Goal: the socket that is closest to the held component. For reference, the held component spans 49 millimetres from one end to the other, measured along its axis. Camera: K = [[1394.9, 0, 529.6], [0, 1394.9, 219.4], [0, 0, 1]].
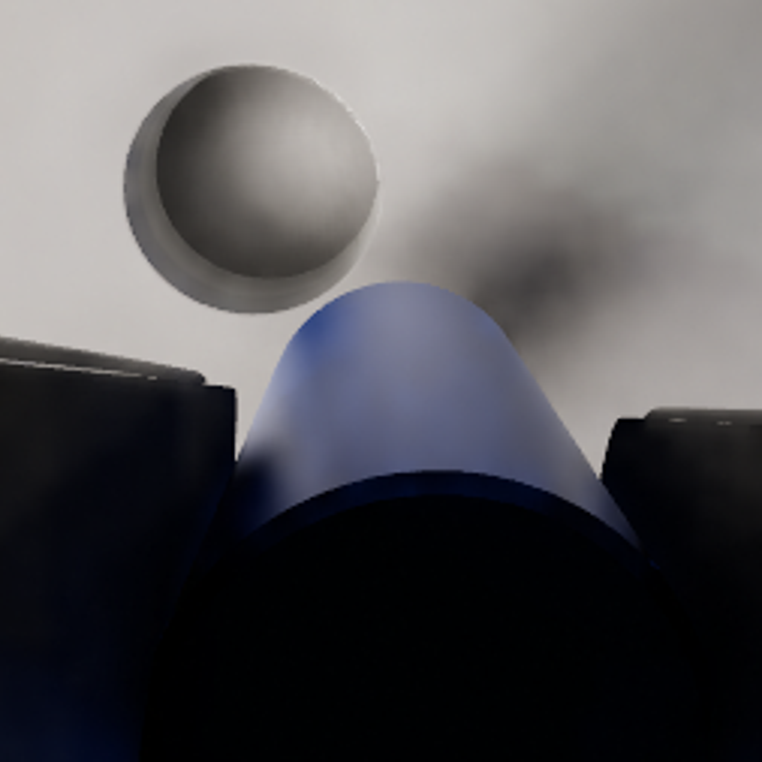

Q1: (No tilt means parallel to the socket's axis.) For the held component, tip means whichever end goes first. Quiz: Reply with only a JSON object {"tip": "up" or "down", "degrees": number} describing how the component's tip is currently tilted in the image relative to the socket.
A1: {"tip": "down", "degrees": 5}

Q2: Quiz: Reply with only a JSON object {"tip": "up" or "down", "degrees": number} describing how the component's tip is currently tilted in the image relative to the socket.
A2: {"tip": "down", "degrees": 5}

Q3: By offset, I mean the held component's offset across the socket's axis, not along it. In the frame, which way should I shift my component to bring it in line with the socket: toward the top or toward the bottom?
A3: top

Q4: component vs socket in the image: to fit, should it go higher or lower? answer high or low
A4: high

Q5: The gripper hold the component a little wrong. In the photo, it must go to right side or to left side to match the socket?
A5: Left side
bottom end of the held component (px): (399, 408)
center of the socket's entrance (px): (253, 190)
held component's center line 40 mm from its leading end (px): (420, 646)
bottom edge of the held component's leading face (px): (401, 536)
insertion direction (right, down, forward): [-0.11, -0.14, 0.98]
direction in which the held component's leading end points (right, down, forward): [-0.11, -0.06, 0.99]

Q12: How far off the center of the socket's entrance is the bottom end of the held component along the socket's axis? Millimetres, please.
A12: Unclear when looking along the axis: roughly 3 to 14 mm. A look from the side would settle it.
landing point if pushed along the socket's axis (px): (397, 364)
